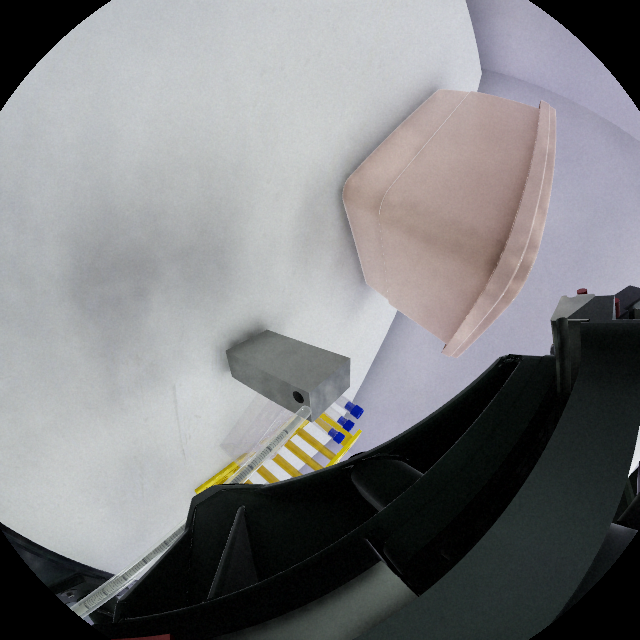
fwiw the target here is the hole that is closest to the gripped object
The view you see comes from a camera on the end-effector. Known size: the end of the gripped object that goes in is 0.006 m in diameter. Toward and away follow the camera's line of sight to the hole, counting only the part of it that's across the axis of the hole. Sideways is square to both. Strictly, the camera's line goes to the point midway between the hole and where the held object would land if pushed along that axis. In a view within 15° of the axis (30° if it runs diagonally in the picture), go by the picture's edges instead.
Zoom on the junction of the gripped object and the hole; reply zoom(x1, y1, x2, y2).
zoom(250, 360, 360, 470)
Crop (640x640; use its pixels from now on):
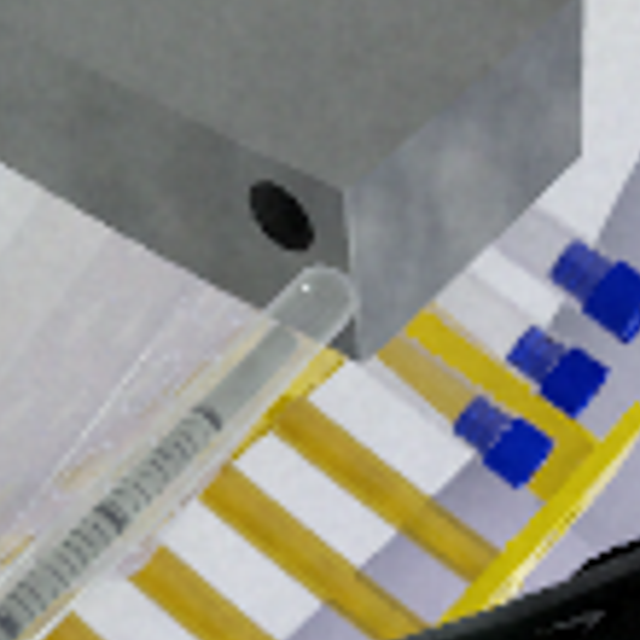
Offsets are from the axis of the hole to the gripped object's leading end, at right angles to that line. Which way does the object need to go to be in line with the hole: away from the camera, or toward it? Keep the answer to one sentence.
It needs to go away from the camera.
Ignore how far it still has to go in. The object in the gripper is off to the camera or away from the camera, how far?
To the camera, 7.4 mm.
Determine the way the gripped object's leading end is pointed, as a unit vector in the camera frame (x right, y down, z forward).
[0.54, -0.39, 0.75]
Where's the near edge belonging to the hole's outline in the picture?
[298, 201]
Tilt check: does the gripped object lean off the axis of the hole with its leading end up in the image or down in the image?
Up
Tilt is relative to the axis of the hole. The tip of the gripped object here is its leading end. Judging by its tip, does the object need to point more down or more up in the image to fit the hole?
down
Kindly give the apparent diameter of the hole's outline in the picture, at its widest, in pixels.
85 px
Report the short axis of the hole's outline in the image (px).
45 px
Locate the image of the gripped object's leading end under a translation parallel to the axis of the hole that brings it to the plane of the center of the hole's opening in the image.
[369, 255]
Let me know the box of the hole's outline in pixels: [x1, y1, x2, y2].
[248, 181, 313, 252]
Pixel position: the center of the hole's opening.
[280, 217]
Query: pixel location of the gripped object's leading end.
[338, 282]
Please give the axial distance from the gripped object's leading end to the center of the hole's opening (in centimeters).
0.46 cm
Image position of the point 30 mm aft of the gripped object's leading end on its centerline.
[125, 503]
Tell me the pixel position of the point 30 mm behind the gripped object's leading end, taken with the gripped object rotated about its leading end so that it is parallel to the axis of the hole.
[102, 481]
